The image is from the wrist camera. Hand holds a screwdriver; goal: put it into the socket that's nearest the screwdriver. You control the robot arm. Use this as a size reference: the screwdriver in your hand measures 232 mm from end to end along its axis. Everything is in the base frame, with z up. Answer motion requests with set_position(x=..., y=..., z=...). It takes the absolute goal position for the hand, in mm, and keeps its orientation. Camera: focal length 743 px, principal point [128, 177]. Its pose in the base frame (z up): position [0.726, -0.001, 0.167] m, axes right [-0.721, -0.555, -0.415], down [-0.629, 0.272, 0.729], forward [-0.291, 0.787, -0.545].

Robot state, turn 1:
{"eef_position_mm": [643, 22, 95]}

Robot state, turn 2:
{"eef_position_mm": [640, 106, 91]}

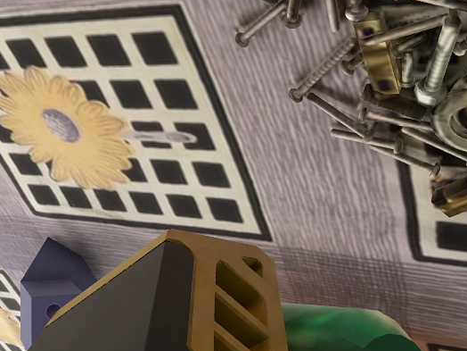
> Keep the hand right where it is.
set_position(x=640, y=106, z=91)
